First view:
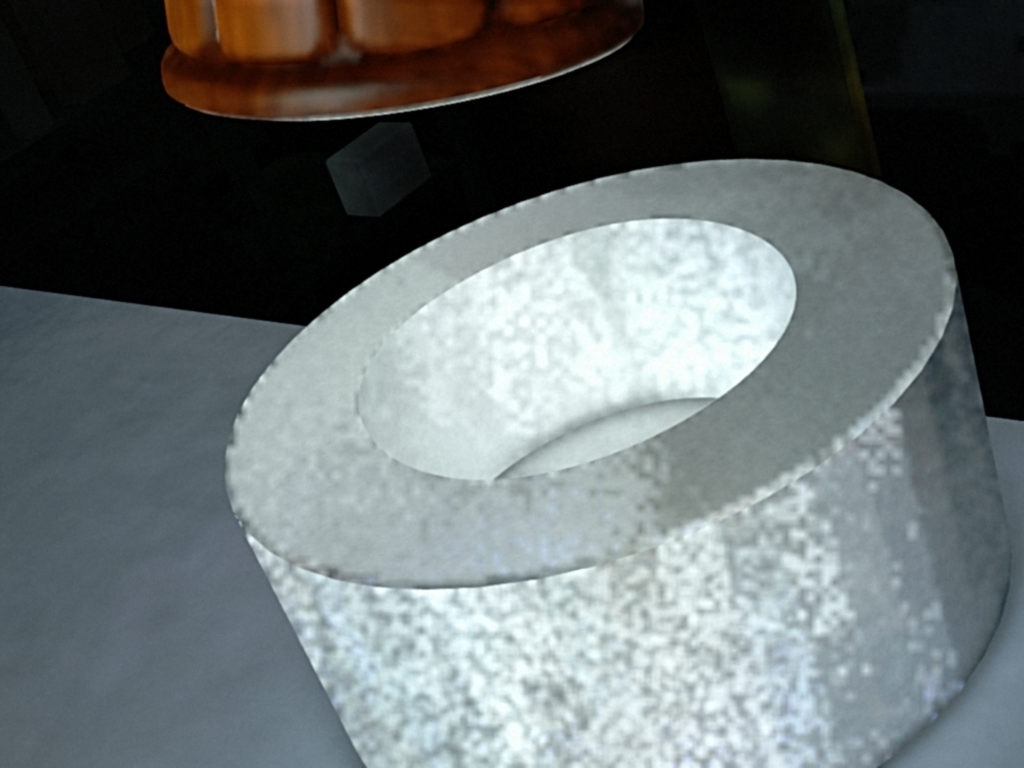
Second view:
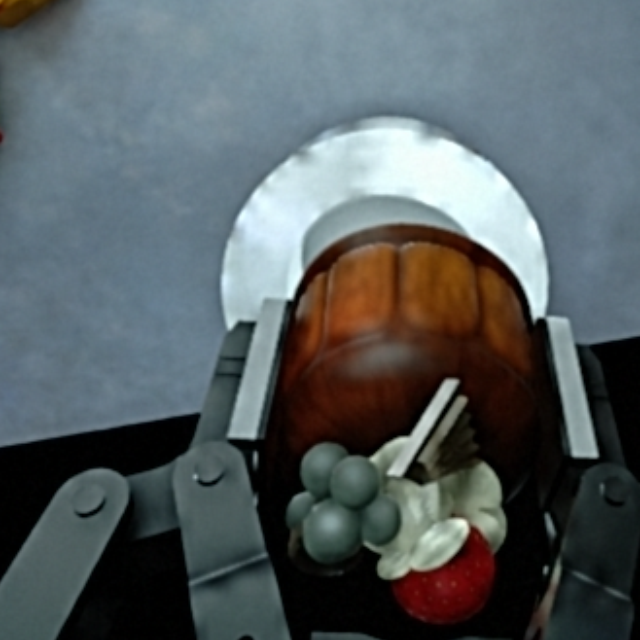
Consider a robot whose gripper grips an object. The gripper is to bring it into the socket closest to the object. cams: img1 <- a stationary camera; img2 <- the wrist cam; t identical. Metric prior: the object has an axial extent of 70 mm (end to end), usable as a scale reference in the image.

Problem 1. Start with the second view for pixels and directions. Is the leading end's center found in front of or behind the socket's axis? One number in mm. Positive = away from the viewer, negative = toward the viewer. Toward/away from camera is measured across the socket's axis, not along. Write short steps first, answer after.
The second view: leading end at (410, 329), socket at (387, 291)
The first view: leading end at (406, 55), socket at (571, 335)
Let g be the gap along the axis, d the offset away from the second view's camera, and s the offset to the right in the second view
s ≈ 6.5 mm
In the second view it looks 9.6 mm out along the axis: 0.33 g + 0.94 d - 0.04 s = 9.6
In the first view it looks 41.5 mm out along the axis: 0.88 g + 0.27 d + 0.38 s = 41.5
Solving: g = 46.1 mm, d = -5.7 mm
Answer: -5.7
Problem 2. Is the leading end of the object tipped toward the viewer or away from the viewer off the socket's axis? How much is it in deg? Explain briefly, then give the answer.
If it were straight, the object would be seen about 22° from end-on
It's seen about 34° from end-on
Its tail end leans 34 - 22 = 12° away from the viewer, so its leading end points toward the viewer
Answer: Toward, 12°
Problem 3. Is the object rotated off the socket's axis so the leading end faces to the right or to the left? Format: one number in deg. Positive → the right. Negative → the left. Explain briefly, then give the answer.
Leading end at (410, 329)
50 mm back along its center line: (404, 476)
If it were straight, that would be at (417, 430)
The difference has a component of 14.1 px to the left
At about 5.2 px/mm, that's 14.1 / 5.2 = 2.7 mm
Its tail end leans asin(2.7 / 50) = 3° that way, so its leading end points to the right
Answer: 3
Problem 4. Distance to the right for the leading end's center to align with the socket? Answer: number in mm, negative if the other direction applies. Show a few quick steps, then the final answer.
Leading end at (410, 329), socket at (387, 291)
Gap along the axis ≈ 45.9 mm
Pushed straight in, it lands at (406, 275)
Its miss has a component of 19.7 px to the right
Scale that way ≈ 3.04 px/mm
Offset = 19.7 / 3.04 = 6.5 mm
Answer: -6.5
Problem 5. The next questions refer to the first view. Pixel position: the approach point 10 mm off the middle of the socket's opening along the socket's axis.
(550, 276)
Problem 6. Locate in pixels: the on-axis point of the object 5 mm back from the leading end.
(400, 17)
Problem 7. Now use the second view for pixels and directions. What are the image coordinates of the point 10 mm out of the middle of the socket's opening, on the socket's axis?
(387, 302)
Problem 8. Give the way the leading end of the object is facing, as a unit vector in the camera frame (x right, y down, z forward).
[-0.01, -0.38, 0.92]
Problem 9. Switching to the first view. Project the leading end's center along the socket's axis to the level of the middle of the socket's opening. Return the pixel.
(515, 347)
